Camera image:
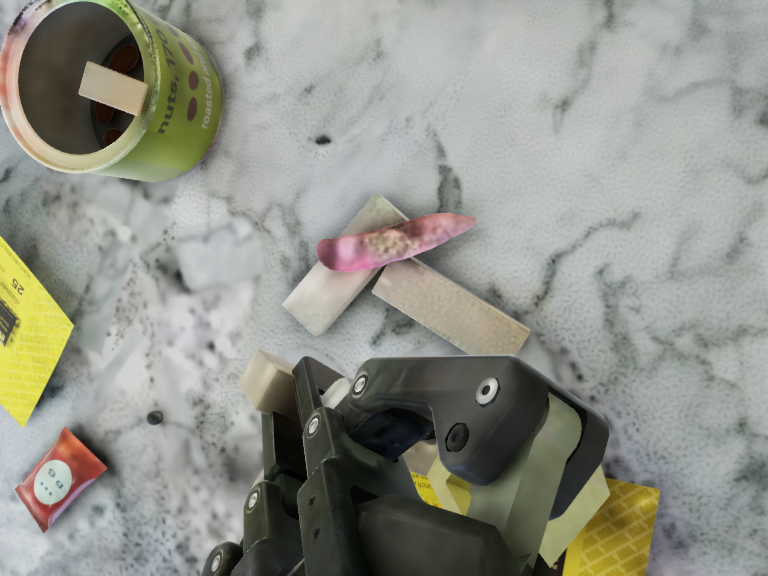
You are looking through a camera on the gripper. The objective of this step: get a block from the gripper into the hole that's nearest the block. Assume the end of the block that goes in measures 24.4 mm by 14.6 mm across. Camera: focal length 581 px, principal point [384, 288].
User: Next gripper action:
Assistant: Swing the block's back end 6° away from the camera, pivoting on its leading end. Twist it 14° clockwise, as seen from its back end. Shift the block 8.1 mm down in the image and 1.9 mm away from the camera. Then guide it straight in.
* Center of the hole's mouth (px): [465, 488]
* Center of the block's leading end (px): [419, 446]
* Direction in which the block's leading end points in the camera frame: [0.75, 0.44, 0.50]
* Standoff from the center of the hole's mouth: 30.2 mm
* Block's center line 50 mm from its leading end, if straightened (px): [311, 401]
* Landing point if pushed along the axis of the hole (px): [475, 470]
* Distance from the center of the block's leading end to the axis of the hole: 8.3 mm
